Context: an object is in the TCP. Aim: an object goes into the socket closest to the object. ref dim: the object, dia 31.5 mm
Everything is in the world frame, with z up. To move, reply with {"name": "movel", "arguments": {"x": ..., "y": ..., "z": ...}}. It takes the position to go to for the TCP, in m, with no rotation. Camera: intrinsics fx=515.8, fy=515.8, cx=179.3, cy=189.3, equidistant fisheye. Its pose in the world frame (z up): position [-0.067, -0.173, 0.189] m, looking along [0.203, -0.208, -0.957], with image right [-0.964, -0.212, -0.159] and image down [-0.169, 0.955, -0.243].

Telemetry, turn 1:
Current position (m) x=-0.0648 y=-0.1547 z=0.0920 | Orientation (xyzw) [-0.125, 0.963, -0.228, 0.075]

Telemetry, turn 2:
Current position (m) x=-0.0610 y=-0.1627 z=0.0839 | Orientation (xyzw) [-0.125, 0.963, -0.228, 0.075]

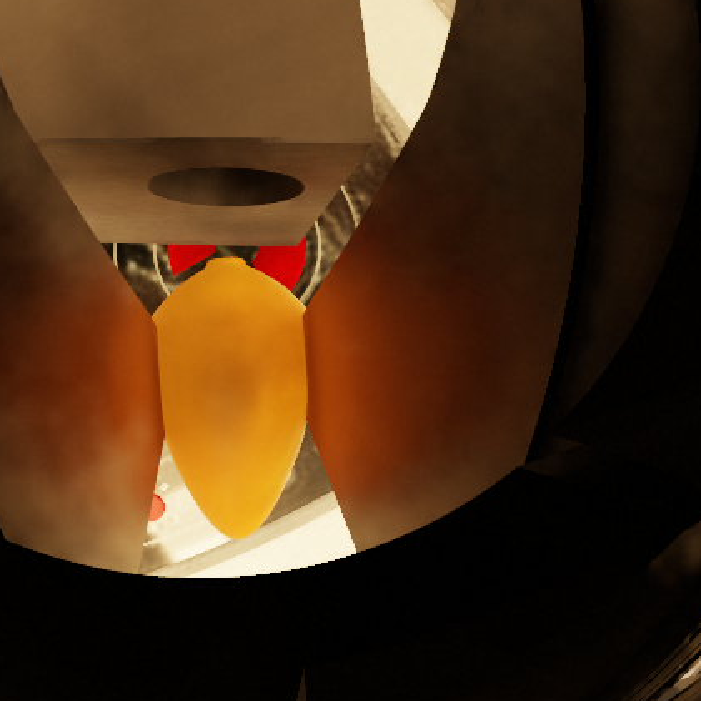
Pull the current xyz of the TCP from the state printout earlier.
x=-0.0610 y=-0.1627 z=0.0839

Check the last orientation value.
[-0.125, 0.963, -0.228, 0.075]
